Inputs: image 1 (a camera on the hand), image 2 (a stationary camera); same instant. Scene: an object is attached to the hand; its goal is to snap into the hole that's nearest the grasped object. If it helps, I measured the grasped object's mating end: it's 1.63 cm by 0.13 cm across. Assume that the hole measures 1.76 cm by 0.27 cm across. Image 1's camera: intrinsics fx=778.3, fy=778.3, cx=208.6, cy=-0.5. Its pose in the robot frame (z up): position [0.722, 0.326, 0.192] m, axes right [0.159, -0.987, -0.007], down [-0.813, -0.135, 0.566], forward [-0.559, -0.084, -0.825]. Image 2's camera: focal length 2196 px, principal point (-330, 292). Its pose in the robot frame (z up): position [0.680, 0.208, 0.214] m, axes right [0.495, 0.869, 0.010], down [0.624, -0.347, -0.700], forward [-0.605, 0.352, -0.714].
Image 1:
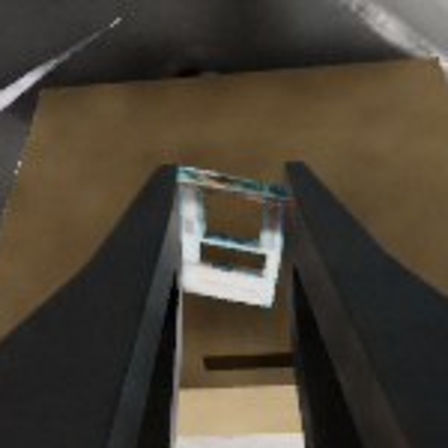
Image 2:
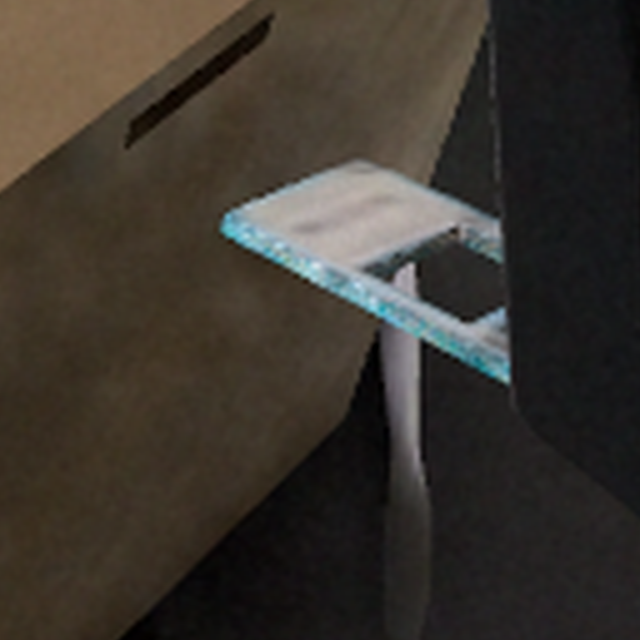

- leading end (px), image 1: (226, 296)
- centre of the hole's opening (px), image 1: (252, 361)
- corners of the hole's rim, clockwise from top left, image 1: (201, 356), (302, 352), (303, 366), (201, 371)
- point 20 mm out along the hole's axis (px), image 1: (239, 291)
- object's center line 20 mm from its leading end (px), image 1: (231, 241)
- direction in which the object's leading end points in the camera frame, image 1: [-0.02, 0.70, 0.71]
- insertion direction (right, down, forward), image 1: [0.13, 0.82, 0.56]
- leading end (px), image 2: (288, 190)
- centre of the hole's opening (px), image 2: (200, 79)
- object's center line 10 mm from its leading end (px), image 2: (404, 248)
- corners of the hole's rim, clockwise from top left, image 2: (130, 121), (274, 9), (266, 39), (123, 151)
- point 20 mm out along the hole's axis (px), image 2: (458, 217)
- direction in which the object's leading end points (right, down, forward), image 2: [-0.60, -0.43, 0.68]
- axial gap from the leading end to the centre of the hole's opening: 7 mm
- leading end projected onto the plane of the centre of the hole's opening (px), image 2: (207, 145)
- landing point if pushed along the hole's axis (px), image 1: (231, 319)

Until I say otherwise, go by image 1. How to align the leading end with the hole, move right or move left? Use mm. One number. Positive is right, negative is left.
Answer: 2

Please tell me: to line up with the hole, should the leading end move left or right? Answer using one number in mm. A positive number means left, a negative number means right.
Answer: -2

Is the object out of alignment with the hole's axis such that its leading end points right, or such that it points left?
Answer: left

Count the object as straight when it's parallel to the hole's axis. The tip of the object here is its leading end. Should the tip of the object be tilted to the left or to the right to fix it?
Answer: The tip should be tilted to the right.

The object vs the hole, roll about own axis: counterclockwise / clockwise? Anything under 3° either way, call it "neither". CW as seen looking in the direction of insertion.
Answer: clockwise

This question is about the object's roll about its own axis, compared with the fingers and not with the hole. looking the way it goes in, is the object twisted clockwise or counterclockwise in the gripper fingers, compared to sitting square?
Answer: clockwise

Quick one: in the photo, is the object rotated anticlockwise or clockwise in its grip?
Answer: It's rotated clockwise in its grip.

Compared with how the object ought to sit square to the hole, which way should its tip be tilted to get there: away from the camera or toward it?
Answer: Toward it

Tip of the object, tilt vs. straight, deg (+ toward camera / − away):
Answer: -12°

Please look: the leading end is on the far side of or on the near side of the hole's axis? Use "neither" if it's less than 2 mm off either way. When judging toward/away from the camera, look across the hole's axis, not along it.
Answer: far side

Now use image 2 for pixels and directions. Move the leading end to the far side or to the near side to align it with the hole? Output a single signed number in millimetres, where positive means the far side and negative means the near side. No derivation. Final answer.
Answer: -8

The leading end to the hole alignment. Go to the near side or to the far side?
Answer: near side
